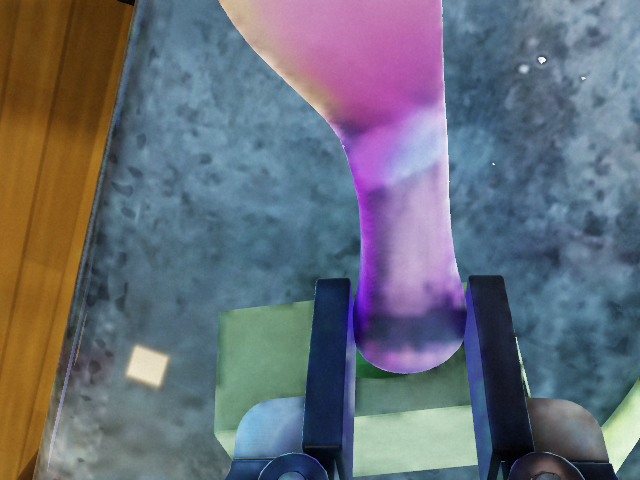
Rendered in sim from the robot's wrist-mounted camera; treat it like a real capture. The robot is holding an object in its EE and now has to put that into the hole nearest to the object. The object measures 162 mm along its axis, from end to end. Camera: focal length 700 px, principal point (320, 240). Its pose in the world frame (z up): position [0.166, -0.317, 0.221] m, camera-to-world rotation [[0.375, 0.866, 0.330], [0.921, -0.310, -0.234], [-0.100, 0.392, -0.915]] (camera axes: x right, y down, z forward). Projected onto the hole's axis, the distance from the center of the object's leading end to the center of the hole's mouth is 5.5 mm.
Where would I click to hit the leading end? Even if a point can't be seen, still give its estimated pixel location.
(413, 357)
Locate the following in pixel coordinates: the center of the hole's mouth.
(389, 352)
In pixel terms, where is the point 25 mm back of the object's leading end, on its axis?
(409, 315)
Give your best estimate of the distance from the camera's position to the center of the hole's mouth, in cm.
17.1 cm
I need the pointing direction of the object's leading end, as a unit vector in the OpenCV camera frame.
[0.14, 0.48, 0.87]
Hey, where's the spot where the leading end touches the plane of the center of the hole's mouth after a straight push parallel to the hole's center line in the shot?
(414, 367)
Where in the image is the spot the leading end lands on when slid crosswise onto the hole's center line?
(387, 341)
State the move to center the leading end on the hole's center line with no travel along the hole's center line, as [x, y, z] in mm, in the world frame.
[-3.7, -4.9, -3.6]
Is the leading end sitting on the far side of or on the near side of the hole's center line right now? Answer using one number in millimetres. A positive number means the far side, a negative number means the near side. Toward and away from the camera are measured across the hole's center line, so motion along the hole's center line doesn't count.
-4.4
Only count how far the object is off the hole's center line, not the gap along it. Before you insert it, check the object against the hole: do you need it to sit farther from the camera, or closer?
Farther
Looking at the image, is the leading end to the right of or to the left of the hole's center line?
Right
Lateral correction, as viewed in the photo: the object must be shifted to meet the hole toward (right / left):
Left
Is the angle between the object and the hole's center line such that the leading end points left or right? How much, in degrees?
1 deg right
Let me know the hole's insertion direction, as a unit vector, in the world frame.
[0.82, -0.25, -0.52]
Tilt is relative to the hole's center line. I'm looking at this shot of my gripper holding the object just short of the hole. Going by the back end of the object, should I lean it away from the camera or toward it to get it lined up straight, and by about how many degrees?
Away from the camera, 7°
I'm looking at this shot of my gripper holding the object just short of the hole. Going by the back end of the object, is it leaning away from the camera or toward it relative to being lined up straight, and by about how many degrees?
Toward the camera, 7°
